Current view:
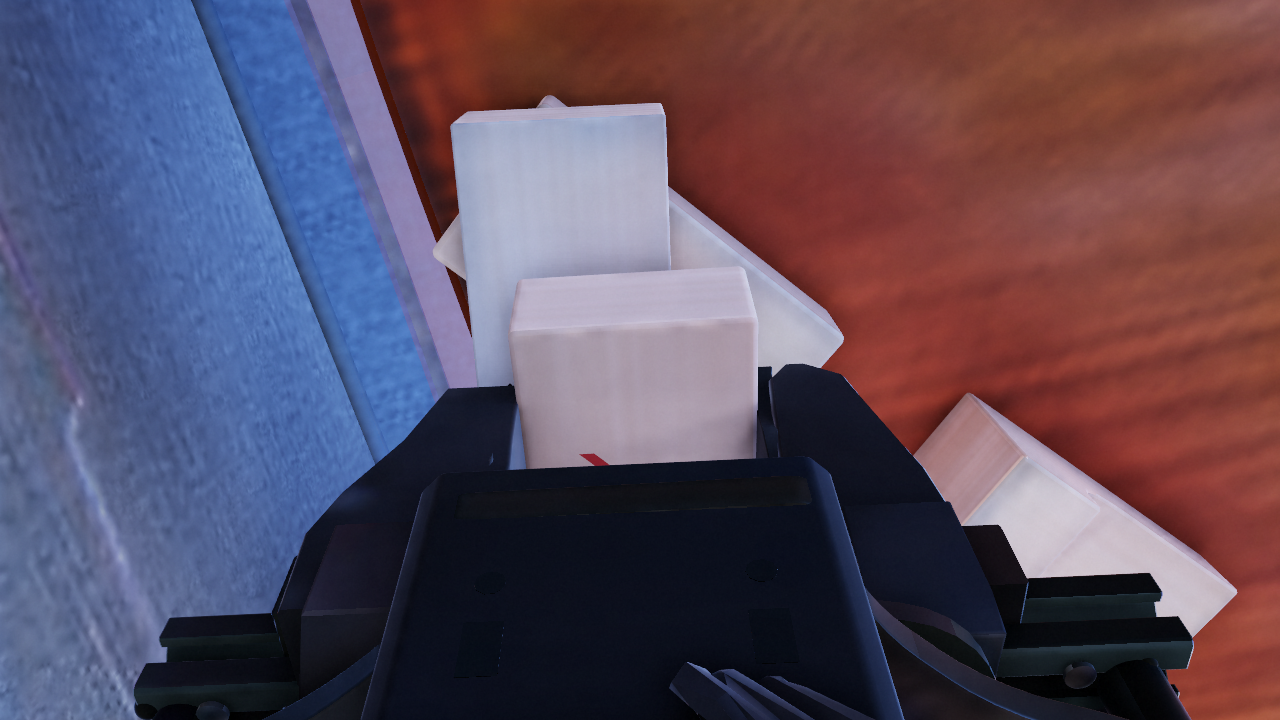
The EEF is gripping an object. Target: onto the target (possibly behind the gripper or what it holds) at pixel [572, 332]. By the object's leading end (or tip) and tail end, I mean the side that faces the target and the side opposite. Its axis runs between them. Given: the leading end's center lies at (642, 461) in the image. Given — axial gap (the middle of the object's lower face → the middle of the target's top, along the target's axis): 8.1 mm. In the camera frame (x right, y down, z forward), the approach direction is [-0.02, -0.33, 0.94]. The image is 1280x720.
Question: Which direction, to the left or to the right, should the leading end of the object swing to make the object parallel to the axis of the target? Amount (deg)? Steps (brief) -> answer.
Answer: Leading end at (642, 461)
10 mm back along its center line: (644, 505)
If it were straight, that would be at (644, 493)
The difference has a component of 0.6 px to the right
At about 7.44 px/mm, that's 0.6 / 7.44 = 0.1 mm
Its tail end leans asin(0.1 / 10) = 1° that way, so its leading end points to the left
Answer: Right, 1 deg
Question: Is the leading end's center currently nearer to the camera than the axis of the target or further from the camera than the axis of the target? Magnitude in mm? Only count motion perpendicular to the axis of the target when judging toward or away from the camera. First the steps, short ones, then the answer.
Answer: Leading end at (642, 461), target at (572, 332)
Gap along the axis ≈ 8.1 mm
Pushed straight on, it lands at (641, 439)
Its miss has a component of 105.3 px further from the camera
Scale that way ≈ 6.34 px/mm
Offset = 105.3 / 6.34 = 16.6 mm
Answer: Further, 16.6 mm
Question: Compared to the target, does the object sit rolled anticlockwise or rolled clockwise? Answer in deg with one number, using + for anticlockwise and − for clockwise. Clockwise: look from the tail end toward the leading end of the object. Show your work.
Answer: Across its leading end, its midline runs from (540, 467) to (745, 455)
Matched to the target, that would run from (540, 466) to (745, 457)
So it's rolled about 1° anticlockwise
Answer: 1
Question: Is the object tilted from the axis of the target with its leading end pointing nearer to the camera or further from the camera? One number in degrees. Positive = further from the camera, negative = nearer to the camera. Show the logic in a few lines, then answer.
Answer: If it were straight, the object would be seen about 25° from end-on
It's seen about 36° from end-on
Its tail end leans 36 - 25 = 11° further from the camera, so its leading end points nearer to the camera
Answer: -11
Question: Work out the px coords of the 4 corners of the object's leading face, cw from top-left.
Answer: (515, 277), (745, 264), (745, 611), (559, 622)
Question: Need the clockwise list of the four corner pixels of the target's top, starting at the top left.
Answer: (447, 121), (668, 111), (681, 515), (488, 525)
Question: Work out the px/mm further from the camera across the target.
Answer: 6.6
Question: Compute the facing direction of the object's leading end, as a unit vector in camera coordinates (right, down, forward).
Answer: [-0.02, -0.51, 0.86]
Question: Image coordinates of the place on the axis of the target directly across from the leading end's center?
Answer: (569, 350)
